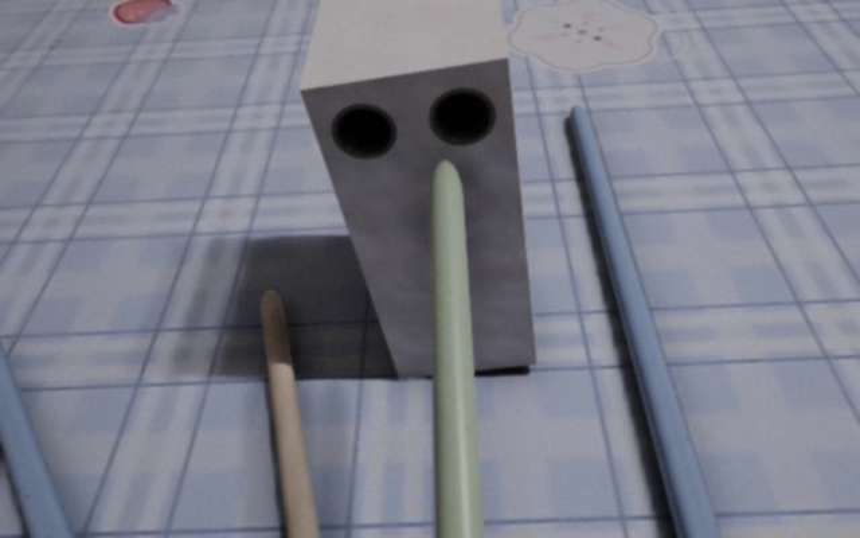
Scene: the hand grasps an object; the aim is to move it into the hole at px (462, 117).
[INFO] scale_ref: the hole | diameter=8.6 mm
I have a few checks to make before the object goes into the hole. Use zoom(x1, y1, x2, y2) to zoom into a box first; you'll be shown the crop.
zoom(320, 50, 570, 300)
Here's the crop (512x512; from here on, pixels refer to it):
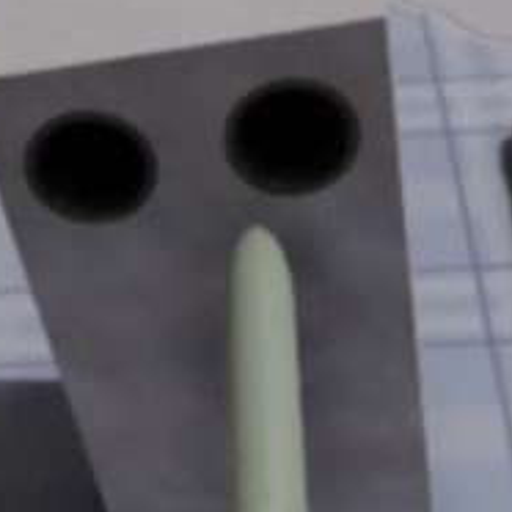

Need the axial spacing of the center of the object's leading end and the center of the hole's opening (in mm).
1.6

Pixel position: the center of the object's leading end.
(255, 229)

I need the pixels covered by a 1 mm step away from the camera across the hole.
11.4

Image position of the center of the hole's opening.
(291, 139)

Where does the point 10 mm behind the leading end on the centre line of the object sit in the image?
(260, 334)

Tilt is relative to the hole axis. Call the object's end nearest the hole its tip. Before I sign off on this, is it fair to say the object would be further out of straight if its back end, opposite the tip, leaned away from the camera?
Yes

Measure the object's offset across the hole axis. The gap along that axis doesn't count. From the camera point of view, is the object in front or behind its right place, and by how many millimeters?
Behind, 7.0 mm

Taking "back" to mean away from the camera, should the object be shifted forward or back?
forward

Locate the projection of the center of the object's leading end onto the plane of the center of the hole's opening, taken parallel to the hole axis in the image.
(255, 217)

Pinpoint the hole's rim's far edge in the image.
(293, 187)

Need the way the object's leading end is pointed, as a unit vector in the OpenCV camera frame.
[-0.02, -0.86, 0.51]

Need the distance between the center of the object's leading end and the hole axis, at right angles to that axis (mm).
7.7
